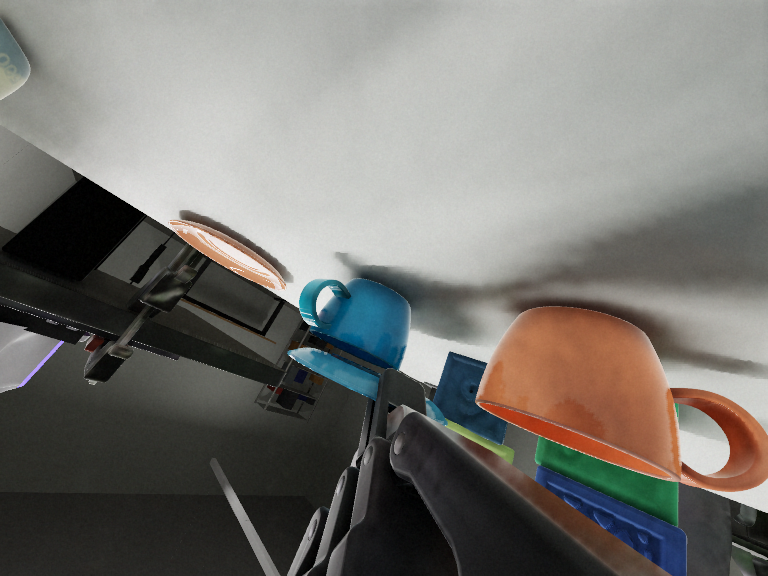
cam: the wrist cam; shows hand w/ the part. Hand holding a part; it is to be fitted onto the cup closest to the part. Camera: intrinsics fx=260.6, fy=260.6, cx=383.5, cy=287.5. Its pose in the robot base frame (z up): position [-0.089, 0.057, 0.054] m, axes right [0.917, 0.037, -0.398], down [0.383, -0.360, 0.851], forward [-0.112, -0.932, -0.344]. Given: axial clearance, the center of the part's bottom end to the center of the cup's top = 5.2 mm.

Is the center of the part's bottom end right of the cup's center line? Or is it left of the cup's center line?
Right

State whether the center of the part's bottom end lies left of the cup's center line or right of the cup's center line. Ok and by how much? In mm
15 mm right

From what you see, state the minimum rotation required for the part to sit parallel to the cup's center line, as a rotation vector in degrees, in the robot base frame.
[-4, -1, 0]

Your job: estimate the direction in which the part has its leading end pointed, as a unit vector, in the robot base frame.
[-0.01, 0.06, -1.00]

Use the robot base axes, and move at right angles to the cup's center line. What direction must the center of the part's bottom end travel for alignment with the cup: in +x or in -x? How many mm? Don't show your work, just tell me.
15 mm -x

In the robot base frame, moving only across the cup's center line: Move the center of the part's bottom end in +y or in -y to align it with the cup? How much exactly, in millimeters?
Can't tell exactly from this view: probably between 4 mm -y and 13 mm +y. I'd look again from closer, or from another side.

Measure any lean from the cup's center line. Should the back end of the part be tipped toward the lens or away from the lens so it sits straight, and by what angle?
Toward the lens, 4°

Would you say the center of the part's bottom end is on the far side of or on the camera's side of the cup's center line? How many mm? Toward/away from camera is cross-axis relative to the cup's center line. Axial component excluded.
Unclear from this view: somewhere between 7 mm to the camera's side and 18 mm to the far side. A closer look or another angle would help.

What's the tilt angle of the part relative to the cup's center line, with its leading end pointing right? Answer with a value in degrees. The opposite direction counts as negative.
-1
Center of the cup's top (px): (353, 351)
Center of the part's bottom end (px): (372, 370)
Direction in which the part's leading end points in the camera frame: [0.39, -0.88, 0.28]
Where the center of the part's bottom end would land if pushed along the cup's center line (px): (376, 362)
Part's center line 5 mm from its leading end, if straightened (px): (368, 378)
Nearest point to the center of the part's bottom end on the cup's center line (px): (349, 359)
